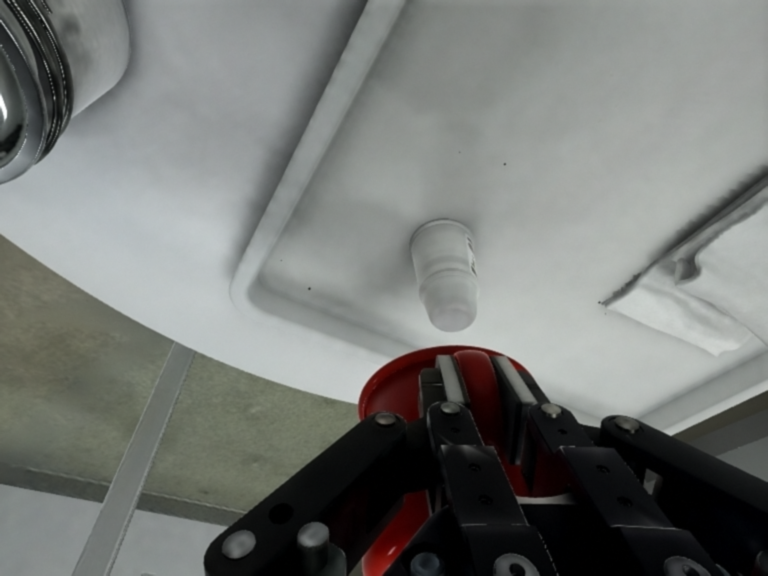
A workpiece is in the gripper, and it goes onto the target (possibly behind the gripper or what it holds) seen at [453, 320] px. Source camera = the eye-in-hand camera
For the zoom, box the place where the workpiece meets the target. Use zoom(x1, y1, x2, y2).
zoom(290, 280, 540, 530)
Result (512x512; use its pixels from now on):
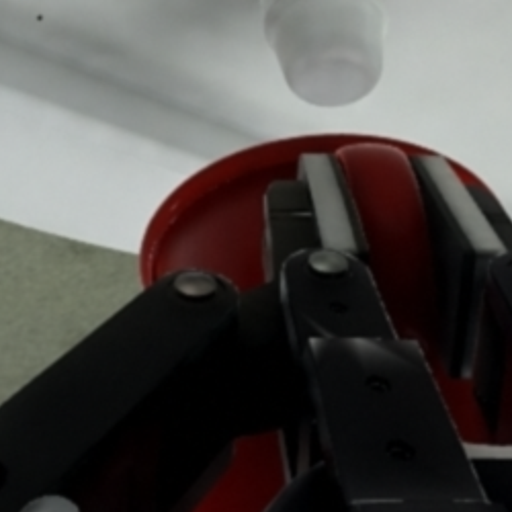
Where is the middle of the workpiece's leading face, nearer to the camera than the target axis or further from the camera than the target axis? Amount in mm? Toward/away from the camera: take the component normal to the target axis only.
further, 6.6 mm
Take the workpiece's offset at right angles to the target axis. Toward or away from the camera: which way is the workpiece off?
Away from the camera
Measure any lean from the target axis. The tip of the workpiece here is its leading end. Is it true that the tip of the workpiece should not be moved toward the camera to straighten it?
No
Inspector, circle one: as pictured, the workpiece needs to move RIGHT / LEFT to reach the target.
Right
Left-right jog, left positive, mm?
-9.6 mm
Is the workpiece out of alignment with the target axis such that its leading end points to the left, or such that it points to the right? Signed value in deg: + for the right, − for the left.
-1
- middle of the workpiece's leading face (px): (322, 258)
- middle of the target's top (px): (335, 83)
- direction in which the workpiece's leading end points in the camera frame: [0.01, -0.60, 0.80]
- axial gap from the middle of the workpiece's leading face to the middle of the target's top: 51.5 mm
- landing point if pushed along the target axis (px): (304, 102)
